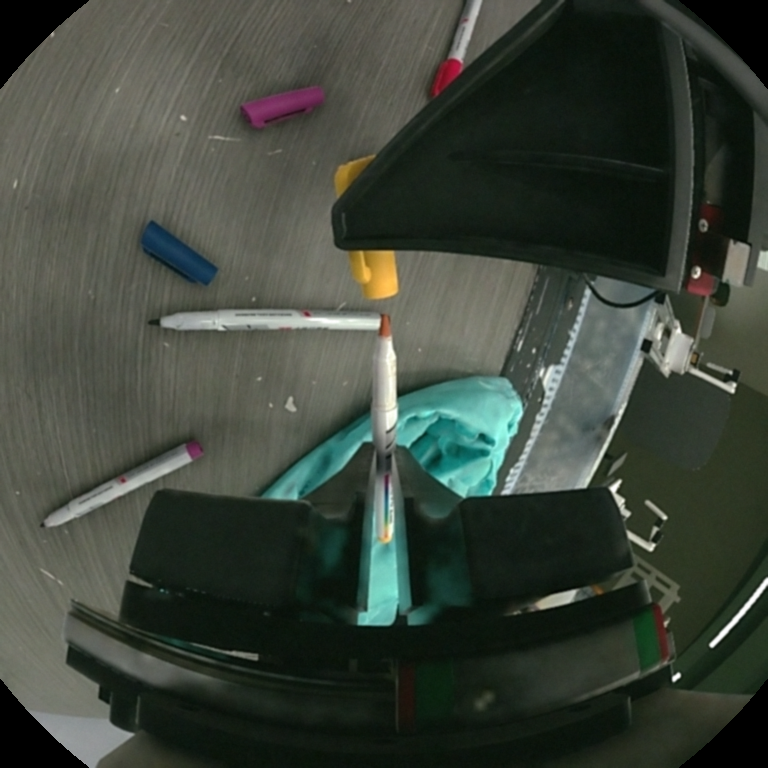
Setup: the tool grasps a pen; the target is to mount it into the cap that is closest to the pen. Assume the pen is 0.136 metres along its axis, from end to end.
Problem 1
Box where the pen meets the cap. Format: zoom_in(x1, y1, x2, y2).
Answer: zoom_in(300, 260, 460, 420)
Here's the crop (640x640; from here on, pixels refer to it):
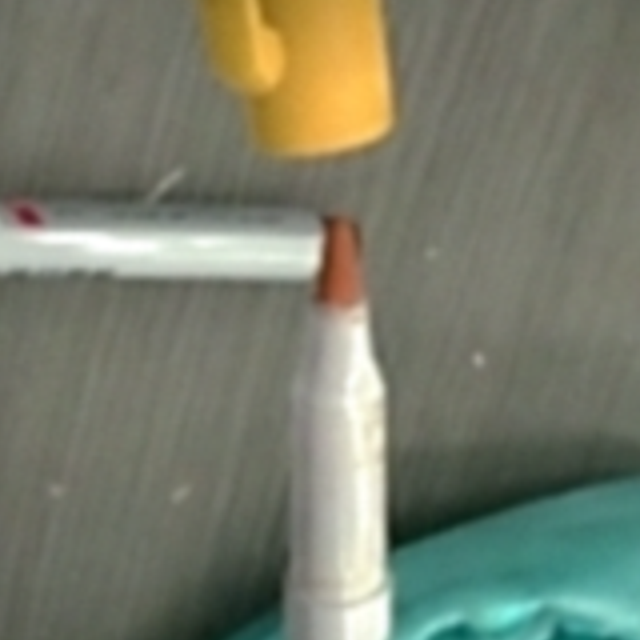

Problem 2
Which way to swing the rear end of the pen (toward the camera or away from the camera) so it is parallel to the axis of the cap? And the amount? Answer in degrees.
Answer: 2° toward

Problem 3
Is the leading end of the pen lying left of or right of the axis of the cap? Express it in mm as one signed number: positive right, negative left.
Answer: +0.2

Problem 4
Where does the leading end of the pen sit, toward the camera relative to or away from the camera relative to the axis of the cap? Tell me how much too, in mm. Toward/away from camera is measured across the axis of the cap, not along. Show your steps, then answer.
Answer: Leading end at (338, 216), cap at (322, 132)
Gap along the axis ≈ 8.5 mm
Pushed straight in, it lands at (323, 117)
Its miss has a component of 15.3 px away from the camera
Scale that way ≈ 3.63 px/mm
Offset = 15.3 / 3.63 = 4.2 mm
Answer: 4.2 mm away

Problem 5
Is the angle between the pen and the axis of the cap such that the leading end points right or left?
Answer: Right
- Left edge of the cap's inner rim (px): (262, 142)
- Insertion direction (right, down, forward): [-0.14, -0.83, -0.53]
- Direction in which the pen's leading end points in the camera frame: [0.00, -0.83, -0.56]
